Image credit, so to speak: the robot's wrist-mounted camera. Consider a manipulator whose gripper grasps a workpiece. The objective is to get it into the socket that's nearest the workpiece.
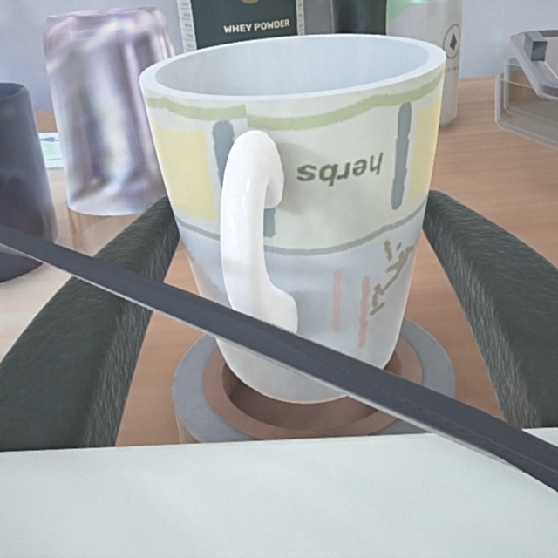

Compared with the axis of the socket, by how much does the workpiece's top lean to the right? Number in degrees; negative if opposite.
0
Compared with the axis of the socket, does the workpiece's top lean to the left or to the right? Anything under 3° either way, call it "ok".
ok
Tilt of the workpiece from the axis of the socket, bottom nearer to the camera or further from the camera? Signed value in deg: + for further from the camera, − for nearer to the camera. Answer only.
3
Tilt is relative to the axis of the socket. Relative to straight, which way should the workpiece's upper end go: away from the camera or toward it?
Its upper end should go away from the camera.
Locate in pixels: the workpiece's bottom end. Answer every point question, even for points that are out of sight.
[308, 353]
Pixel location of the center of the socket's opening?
[311, 367]
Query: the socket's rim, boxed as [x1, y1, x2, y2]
[221, 320, 402, 429]
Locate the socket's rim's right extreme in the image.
[401, 363]
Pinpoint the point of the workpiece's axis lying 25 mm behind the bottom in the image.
[304, 285]
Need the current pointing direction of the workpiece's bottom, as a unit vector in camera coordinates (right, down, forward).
[0.08, 0.86, 0.51]
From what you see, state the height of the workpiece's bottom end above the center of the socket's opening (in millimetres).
5.8 mm
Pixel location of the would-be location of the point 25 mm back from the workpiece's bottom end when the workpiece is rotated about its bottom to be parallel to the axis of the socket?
[304, 283]
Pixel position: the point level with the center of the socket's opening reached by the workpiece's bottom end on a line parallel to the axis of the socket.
[309, 368]
